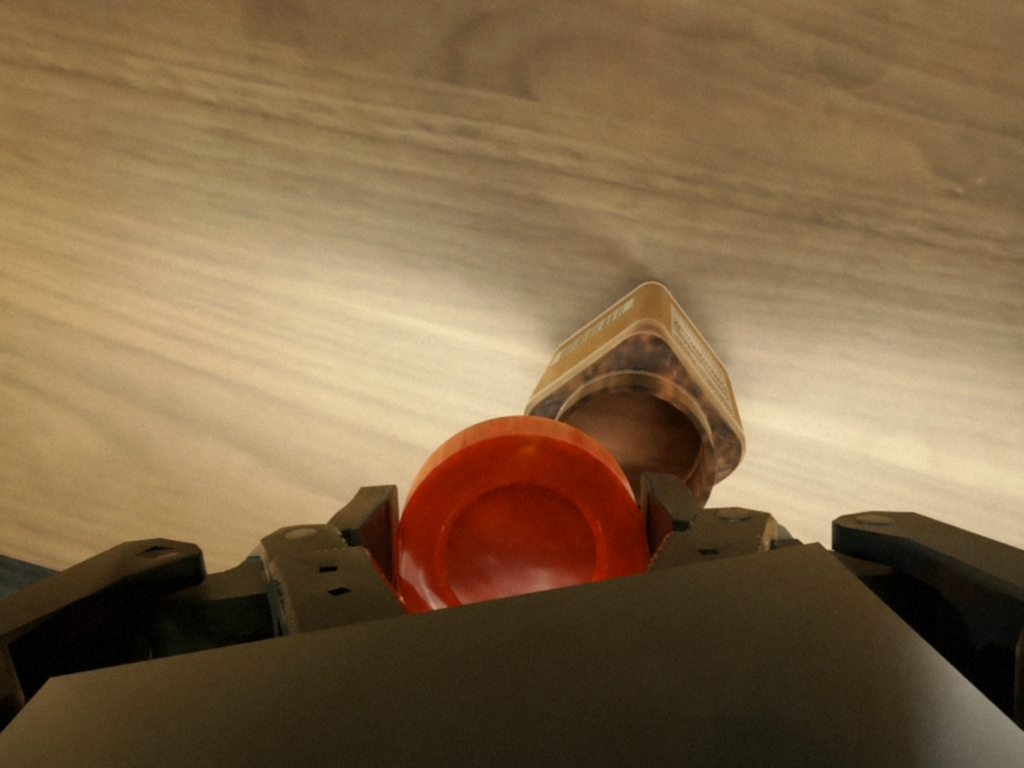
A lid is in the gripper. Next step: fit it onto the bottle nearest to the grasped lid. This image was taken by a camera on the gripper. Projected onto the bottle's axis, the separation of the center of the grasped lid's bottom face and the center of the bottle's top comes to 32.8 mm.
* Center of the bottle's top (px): [628, 467]
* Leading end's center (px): [520, 531]
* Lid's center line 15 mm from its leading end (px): [521, 558]
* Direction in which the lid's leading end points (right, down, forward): [0.00, -0.15, 0.99]
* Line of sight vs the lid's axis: 17.8°
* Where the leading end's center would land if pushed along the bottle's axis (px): [542, 472]

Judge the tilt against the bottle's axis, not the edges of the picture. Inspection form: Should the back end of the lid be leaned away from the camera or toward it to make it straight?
The back end should be leaned 7.5° away from the camera.

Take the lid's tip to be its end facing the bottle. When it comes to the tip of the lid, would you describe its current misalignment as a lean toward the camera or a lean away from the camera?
Away

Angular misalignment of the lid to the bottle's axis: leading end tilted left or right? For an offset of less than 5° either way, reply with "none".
Left

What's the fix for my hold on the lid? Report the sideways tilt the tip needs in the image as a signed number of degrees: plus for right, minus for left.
8.0°

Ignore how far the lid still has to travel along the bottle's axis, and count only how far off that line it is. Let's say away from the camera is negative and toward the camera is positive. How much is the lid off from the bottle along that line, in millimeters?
-6.3 mm

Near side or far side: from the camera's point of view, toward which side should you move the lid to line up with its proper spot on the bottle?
Near side
